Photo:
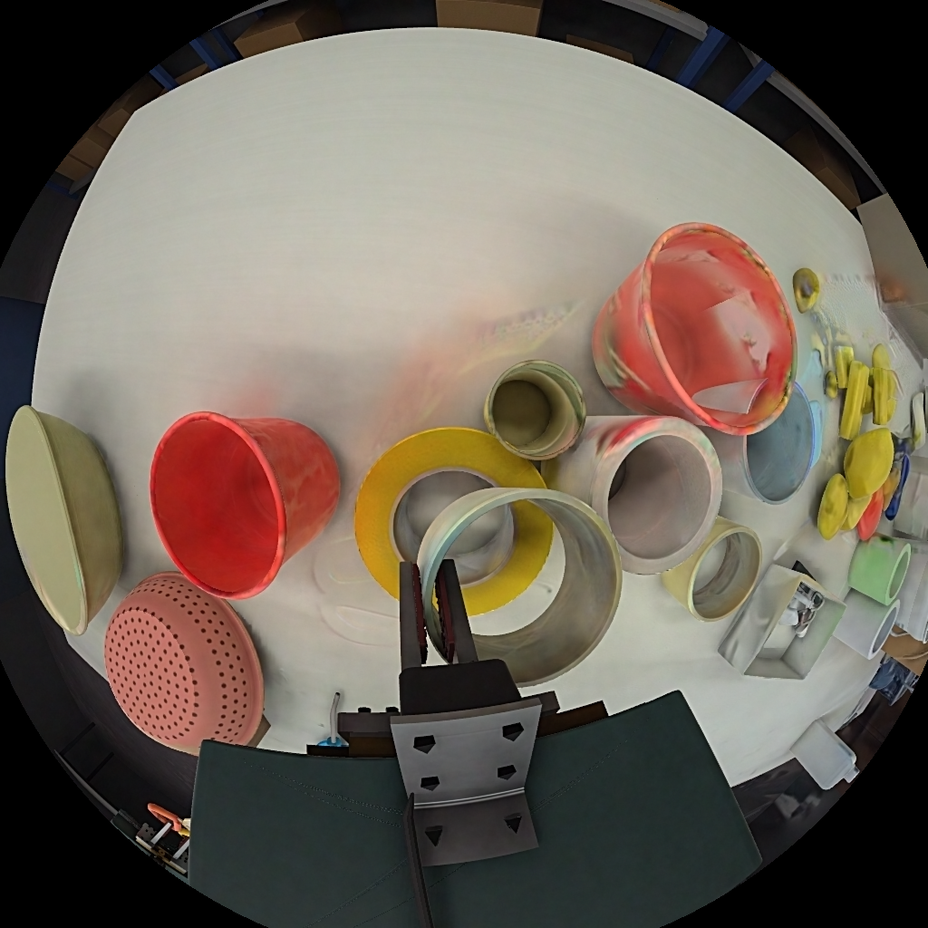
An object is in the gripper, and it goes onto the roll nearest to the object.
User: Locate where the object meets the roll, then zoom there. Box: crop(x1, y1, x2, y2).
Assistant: crop(290, 300, 760, 770)
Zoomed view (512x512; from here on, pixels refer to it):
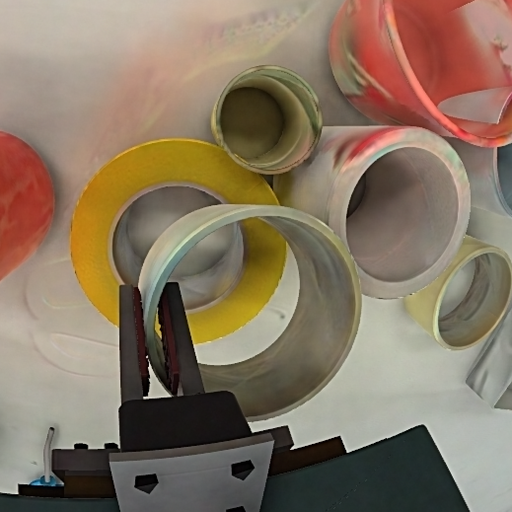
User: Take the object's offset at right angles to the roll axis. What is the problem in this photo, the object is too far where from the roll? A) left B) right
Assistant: B
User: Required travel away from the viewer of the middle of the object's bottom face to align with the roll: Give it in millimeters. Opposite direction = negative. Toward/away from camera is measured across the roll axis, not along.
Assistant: -10.8
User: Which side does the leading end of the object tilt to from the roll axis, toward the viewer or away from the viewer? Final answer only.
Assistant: Away
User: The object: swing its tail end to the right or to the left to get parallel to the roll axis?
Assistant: Left
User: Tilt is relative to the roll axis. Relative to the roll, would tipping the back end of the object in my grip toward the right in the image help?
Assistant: No
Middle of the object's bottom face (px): [226, 292]
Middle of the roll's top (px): [177, 251]
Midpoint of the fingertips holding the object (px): [148, 299]
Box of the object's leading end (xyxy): [137, 204, 306, 371]
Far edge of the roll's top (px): [183, 346]
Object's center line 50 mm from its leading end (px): [261, 321]
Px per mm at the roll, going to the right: 1.7
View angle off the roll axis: 19 degrees
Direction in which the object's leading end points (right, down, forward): [-0.17, 0.06, 0.98]
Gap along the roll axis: 38.3 mm
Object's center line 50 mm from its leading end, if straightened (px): [237, 343]
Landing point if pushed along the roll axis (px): [221, 266]
